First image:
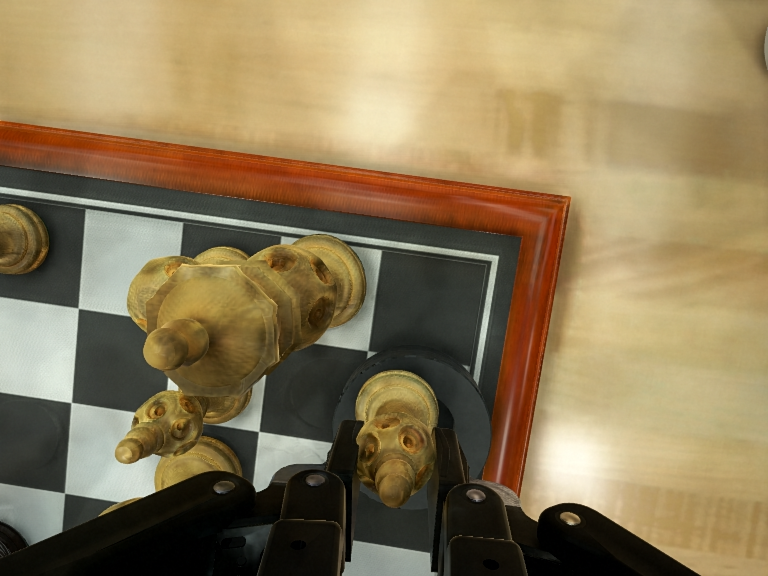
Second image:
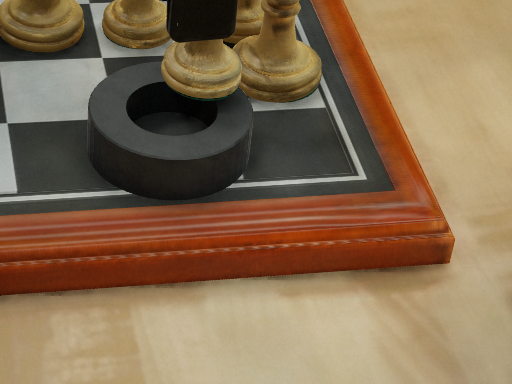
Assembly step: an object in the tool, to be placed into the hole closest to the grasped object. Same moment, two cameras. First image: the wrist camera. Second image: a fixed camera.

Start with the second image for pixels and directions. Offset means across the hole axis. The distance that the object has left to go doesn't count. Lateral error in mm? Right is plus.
9.4 mm
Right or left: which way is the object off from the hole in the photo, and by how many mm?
Right, 9.4 mm
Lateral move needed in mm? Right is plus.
-9.4 mm
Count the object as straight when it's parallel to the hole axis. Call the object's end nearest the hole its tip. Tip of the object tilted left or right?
Left
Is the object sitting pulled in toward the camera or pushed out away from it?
Pushed out away from the camera, 9.0 mm.
